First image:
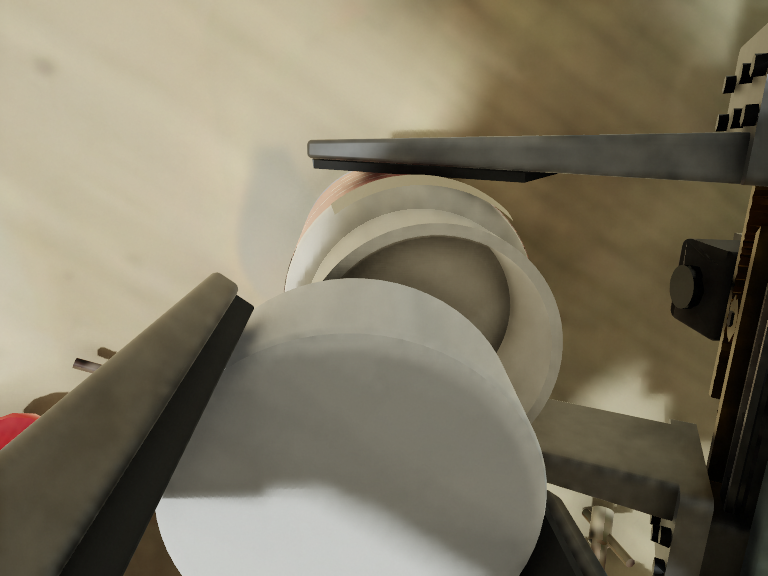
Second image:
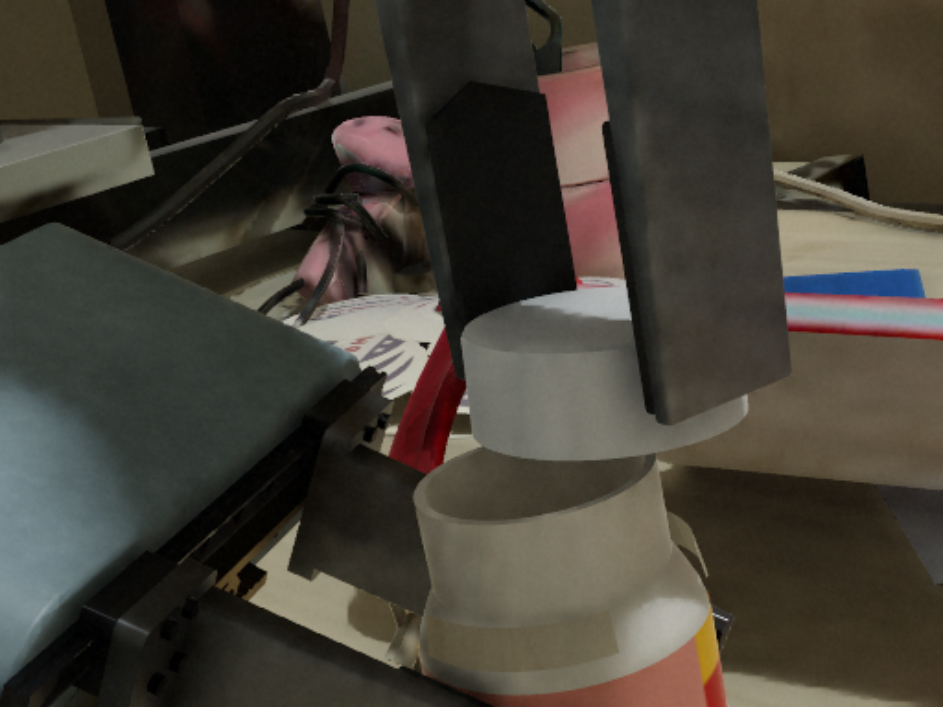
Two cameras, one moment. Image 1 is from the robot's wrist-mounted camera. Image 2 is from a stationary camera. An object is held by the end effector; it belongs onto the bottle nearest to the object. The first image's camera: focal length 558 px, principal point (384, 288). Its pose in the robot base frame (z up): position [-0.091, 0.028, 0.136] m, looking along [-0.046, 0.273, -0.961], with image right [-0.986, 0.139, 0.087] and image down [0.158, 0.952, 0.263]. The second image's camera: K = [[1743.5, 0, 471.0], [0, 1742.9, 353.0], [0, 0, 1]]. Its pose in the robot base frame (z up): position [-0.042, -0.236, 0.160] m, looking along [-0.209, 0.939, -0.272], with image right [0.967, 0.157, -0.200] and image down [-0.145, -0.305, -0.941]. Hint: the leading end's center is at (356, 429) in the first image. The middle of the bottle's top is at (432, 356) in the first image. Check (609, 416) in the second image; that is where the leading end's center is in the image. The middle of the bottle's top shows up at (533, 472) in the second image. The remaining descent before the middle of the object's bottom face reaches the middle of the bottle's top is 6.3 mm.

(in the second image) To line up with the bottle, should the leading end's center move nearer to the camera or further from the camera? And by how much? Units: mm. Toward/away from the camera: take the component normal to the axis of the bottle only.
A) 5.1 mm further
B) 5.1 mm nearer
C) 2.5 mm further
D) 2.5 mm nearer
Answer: B
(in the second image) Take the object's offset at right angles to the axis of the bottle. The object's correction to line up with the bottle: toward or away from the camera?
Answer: Toward
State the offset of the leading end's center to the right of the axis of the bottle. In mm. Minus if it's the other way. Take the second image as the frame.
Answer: 16.1
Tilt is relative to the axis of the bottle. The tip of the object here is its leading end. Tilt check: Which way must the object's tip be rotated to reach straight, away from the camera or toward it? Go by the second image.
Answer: The tip must be rotated 2° away from the camera.
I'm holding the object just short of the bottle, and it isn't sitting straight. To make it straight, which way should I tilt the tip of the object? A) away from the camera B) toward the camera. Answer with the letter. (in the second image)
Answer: A
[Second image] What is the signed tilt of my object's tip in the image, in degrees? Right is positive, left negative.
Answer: -5°
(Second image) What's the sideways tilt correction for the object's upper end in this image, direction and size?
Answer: Left, 5°
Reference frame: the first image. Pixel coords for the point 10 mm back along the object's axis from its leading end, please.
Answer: (353, 467)
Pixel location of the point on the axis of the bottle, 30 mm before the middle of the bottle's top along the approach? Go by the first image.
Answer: (475, 450)
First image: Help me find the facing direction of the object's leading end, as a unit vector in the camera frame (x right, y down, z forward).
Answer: [-0.02, -0.32, 0.95]
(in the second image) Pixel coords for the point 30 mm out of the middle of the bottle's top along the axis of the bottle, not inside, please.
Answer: (502, 322)
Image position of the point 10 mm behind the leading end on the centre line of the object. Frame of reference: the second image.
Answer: (604, 366)
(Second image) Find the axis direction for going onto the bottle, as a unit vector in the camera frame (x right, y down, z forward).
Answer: [0.20, 0.94, 0.27]
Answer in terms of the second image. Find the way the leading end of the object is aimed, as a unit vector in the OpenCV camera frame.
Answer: [0.11, 0.96, 0.24]
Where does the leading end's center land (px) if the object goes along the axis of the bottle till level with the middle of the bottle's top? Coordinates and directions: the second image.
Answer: (614, 447)
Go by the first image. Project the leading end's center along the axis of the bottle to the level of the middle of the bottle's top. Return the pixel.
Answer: (354, 410)
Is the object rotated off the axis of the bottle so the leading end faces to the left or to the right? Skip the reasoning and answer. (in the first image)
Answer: right
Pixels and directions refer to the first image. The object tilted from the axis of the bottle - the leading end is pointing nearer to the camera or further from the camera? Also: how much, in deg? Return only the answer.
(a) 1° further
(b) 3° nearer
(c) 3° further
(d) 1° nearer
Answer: b
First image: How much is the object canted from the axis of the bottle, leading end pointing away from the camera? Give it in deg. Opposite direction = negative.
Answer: -3
